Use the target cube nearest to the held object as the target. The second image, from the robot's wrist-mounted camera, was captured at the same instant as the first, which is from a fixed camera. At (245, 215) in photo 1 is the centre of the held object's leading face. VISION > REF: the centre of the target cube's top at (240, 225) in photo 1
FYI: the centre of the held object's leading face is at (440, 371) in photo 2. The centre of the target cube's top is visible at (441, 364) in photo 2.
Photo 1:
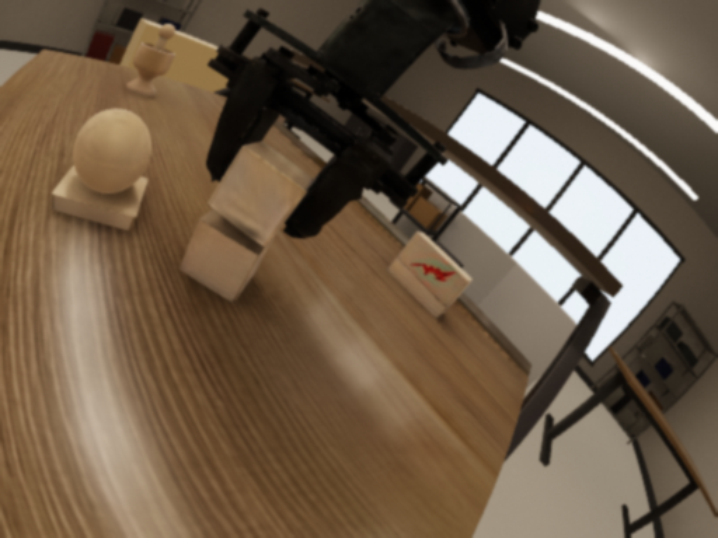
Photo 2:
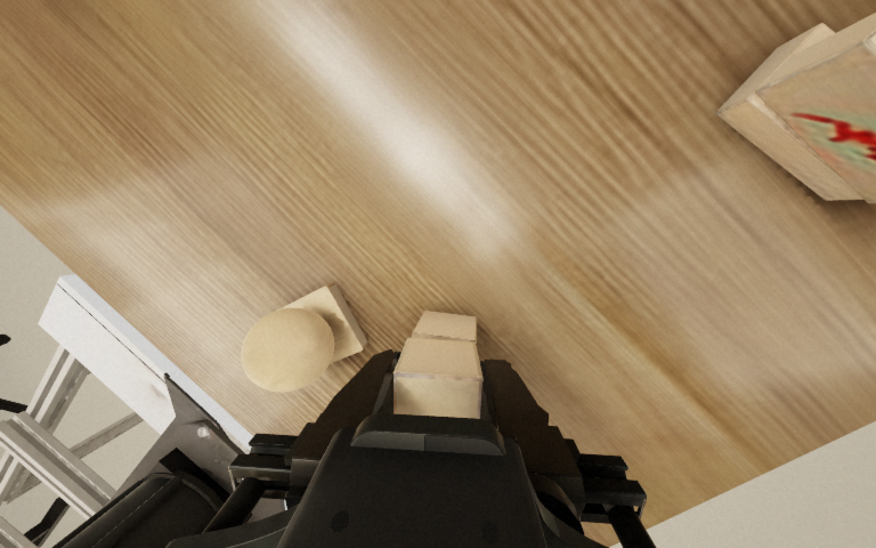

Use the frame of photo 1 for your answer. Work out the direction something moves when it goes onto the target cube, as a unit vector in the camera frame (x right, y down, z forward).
[-0.55, 0.73, 0.40]

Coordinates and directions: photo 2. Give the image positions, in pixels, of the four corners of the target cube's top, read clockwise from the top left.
(411, 331), (476, 340), (470, 395), (409, 385)

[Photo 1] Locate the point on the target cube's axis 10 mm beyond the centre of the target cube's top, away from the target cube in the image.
(249, 206)

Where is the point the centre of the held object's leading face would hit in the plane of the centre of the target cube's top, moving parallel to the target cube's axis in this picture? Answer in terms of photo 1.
(241, 225)

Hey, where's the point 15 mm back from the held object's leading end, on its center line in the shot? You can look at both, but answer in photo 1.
(264, 188)

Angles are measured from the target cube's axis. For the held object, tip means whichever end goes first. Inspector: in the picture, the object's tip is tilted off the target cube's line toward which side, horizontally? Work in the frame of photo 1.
Left

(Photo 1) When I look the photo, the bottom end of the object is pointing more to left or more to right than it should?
left

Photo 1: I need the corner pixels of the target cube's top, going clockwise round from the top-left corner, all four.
(198, 218), (226, 199), (278, 230), (259, 255)

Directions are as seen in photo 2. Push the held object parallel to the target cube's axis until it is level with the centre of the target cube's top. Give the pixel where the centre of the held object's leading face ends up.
(441, 364)

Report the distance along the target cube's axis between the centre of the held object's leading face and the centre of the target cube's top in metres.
0.0054 m

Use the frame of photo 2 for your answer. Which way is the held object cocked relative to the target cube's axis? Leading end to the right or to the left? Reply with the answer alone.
left

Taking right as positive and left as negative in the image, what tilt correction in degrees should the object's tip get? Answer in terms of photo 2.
5°
